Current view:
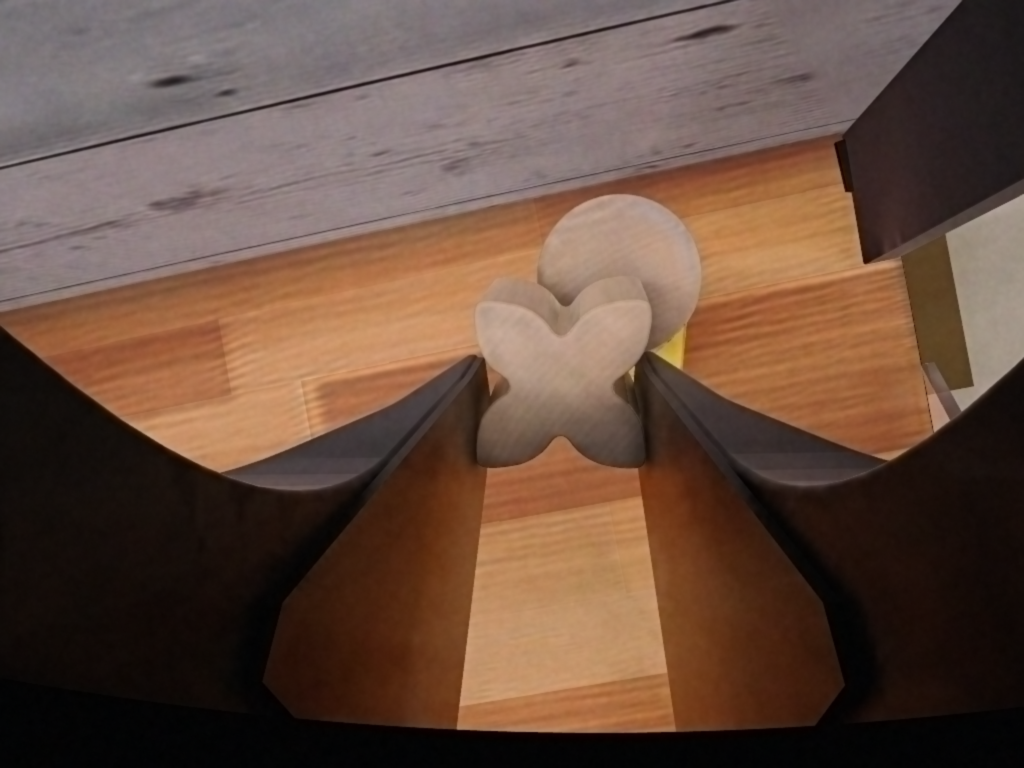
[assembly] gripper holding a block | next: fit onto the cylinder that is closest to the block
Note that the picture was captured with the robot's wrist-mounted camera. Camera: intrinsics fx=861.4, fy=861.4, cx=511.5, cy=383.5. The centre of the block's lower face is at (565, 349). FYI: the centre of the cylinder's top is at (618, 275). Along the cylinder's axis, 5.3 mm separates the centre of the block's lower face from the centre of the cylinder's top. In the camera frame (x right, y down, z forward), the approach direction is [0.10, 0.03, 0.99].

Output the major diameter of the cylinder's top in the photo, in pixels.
167

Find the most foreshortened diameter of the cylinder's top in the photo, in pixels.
163

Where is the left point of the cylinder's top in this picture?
(535, 276)

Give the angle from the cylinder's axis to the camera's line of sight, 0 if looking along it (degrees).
9

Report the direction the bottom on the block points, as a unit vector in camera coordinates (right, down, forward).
[0.09, -0.25, 0.96]

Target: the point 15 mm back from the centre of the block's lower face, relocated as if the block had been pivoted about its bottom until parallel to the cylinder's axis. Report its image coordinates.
(561, 342)

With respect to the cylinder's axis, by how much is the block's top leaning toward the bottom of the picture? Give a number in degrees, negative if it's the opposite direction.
+16

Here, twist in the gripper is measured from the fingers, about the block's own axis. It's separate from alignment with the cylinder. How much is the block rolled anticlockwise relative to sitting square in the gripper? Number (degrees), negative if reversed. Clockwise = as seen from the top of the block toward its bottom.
-1

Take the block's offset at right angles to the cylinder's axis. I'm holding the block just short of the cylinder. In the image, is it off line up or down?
down

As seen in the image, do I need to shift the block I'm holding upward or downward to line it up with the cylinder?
upward

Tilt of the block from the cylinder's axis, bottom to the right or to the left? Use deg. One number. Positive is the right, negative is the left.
-1

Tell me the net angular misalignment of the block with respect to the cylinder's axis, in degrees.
16
